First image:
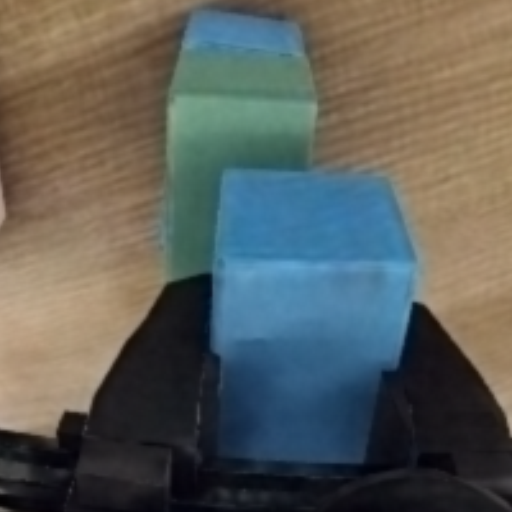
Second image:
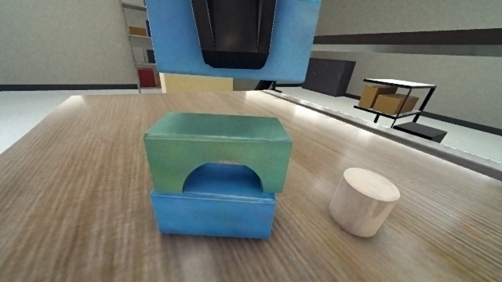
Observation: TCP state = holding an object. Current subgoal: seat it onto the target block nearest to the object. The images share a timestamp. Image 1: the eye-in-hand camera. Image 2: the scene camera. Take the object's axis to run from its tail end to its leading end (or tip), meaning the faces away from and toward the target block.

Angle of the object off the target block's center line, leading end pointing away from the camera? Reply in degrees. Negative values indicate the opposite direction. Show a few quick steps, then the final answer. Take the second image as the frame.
If it were straight, the object would be seen about 84° from end-on
It's seen about 84° from end-on
Its tail end leans 84 - 84 = 0°
Answer: 0
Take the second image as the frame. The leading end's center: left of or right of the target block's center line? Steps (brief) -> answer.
Leading end at (234, 74), target block at (223, 123)
Gap along the axis ≈ 21.5 mm
Pushed straight on, it lands at (232, 115)
Its miss has a component of 8.9 px right
Scale that way ≈ 1.94 px/mm
Offset = 8.9 / 1.94 = 4.6 mm
Answer: Right
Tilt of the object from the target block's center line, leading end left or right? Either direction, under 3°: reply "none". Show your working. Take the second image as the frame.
Leading end at (234, 74)
10 mm back along its center line: (234, 51)
If it were straight, that would be at (234, 51)
The difference has a component of 0.1 px left
At about 2.16 px/mm, that's 0.1 / 2.16 = 0.0 mm
Its tail end leans asin(0.0 / 10) = 0° that way
Answer: none
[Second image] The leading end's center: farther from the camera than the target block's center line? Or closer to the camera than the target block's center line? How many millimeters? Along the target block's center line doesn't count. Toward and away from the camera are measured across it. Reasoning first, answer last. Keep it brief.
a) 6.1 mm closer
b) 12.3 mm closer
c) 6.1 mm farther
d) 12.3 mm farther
The second image: leading end at (234, 74), target block at (223, 123)
The first image: leading end at (292, 311), target block at (234, 231)
Let g be the gap along the axis, d the offset away from the second image's camera, and s the offset to the right in the second image
s ≈ 4.6 mm
In the second image it looks 24.5 mm out along the axis: 0.93 g + 0.37 d - 0.01 s = 24.5
In the first image it looks 12.5 mm across the axis (right is positive): 1.0 d + 0.05 s = 12.5
Solving: g = 21.5 mm, d = 12.3 mm
Answer: d
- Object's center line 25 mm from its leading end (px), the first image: (294, 400)
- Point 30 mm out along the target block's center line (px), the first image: (226, 317)
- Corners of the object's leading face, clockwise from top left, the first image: (223, 163), (391, 174), (345, 426), (210, 418)
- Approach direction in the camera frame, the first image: [0.02, -0.37, 0.93]
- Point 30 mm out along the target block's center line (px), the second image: (224, 54)
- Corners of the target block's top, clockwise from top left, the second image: (139, 134), (167, 110), (278, 116), (294, 140)
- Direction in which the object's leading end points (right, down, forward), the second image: [-0.08, 0.88, 0.46]
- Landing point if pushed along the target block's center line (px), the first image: (290, 252)
